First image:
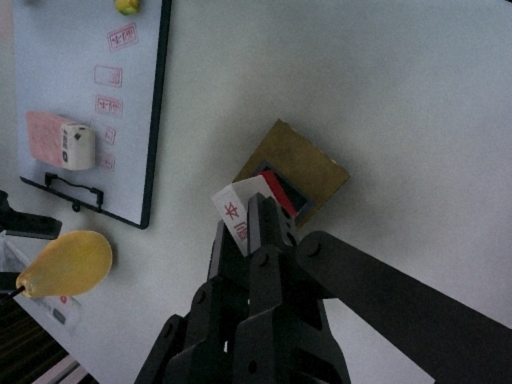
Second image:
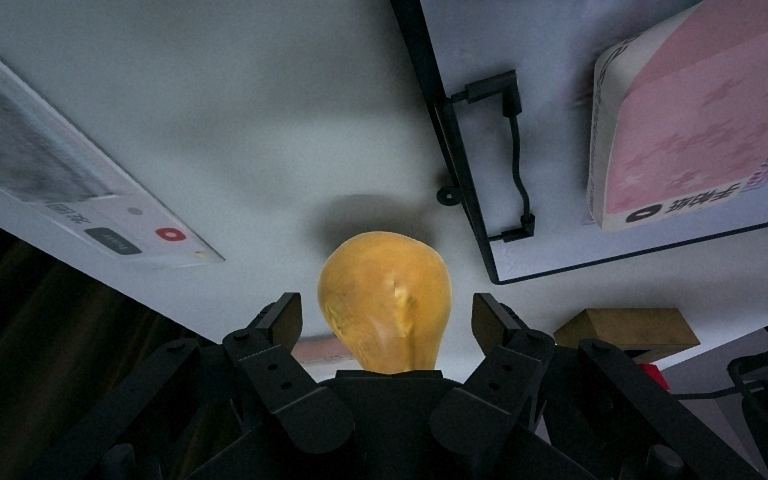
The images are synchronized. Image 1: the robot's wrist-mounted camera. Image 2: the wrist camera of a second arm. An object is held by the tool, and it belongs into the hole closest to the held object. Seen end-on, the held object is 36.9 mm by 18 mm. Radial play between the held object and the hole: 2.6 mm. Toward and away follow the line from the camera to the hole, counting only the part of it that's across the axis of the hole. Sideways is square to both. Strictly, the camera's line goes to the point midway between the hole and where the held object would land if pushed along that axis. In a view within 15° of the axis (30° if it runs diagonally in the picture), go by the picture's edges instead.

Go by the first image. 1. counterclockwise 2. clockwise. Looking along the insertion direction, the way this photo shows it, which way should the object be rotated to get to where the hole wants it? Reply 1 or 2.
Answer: 1
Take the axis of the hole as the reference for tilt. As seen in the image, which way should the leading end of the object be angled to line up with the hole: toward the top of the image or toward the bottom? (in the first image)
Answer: top
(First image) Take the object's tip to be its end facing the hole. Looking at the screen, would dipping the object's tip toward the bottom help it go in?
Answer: No
